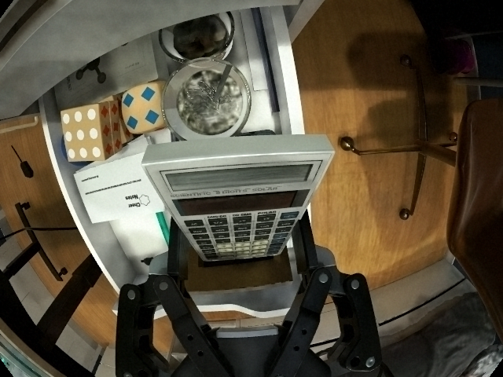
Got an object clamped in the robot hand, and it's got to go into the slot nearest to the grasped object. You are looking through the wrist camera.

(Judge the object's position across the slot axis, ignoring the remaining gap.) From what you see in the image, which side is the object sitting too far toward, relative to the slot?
The right

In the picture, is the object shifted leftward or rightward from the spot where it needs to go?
It's shifted rightward.

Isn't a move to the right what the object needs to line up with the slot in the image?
No

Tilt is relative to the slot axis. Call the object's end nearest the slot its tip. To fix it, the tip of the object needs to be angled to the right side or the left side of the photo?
It needs to be angled to the right side.
